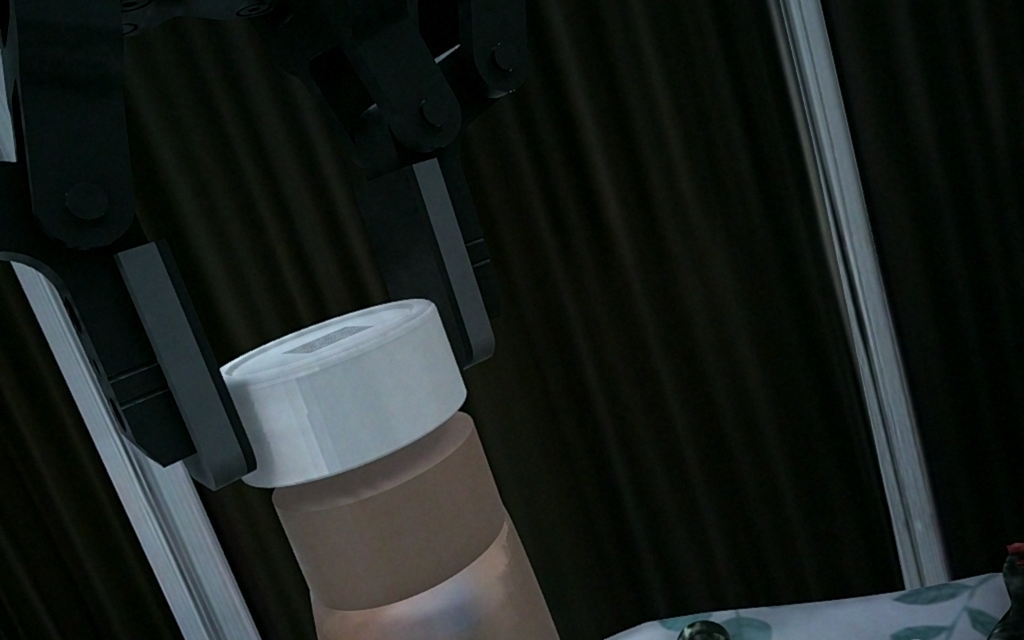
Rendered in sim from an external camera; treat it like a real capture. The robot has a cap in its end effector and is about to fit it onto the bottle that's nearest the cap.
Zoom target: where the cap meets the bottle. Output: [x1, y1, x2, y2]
[200, 230, 590, 620]
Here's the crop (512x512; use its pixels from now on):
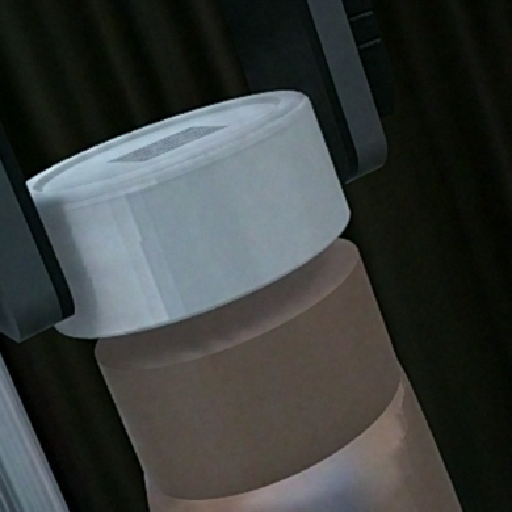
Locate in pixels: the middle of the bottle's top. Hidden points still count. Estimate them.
(228, 296)
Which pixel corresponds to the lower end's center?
(205, 263)
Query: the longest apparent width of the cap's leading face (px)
316 px
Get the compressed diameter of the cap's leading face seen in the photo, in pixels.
81 px
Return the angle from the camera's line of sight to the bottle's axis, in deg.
72 degrees
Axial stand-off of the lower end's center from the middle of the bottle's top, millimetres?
4.6 mm
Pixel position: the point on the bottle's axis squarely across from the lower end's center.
(216, 265)
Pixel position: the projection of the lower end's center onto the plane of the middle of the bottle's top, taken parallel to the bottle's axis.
(217, 293)
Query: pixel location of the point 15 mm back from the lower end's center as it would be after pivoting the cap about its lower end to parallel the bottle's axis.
(166, 161)
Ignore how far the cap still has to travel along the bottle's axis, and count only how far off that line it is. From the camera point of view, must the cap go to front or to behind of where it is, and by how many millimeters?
To front, 2.9 mm
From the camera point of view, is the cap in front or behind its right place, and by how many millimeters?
Behind, 2.9 mm
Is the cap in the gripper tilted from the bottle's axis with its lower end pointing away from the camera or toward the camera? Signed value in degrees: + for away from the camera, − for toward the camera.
0
